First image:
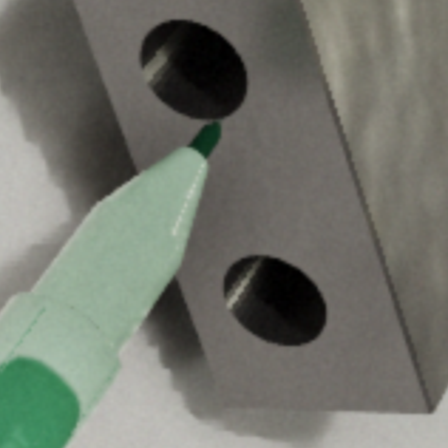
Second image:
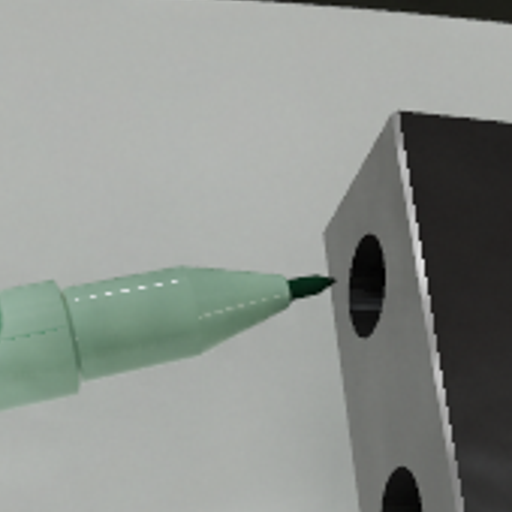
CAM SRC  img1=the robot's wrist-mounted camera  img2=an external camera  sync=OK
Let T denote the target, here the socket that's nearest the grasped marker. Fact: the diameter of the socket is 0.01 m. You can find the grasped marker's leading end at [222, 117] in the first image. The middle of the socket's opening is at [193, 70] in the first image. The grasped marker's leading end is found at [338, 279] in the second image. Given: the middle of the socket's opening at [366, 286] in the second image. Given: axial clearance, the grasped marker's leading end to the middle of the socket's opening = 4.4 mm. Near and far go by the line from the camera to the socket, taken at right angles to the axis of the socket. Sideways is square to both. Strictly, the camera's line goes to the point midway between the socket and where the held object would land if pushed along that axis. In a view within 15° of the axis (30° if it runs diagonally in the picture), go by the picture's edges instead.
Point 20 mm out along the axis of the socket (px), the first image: [89, 202]
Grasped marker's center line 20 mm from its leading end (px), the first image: [97, 291]
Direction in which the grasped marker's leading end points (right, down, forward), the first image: [0.52, -0.68, 0.53]
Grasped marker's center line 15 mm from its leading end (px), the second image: [178, 313]
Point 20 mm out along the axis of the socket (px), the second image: [158, 272]
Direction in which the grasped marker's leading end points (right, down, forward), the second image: [0.93, -0.21, 0.29]
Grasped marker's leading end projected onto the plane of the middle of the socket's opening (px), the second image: [384, 282]
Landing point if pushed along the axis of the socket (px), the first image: [243, 89]
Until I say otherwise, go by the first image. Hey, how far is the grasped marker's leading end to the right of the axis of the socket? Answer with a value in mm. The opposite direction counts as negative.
+4.3
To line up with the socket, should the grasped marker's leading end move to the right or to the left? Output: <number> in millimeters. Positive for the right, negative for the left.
-4.3
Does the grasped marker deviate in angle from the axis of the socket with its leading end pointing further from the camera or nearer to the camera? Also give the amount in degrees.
Nearer, 15°
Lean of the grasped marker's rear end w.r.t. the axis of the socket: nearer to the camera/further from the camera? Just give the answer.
Further
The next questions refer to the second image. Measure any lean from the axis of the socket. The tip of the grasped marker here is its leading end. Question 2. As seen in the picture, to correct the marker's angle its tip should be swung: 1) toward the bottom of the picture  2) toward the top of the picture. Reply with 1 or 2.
1
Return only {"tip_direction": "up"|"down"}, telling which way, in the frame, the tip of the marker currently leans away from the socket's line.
{"tip_direction": "up"}
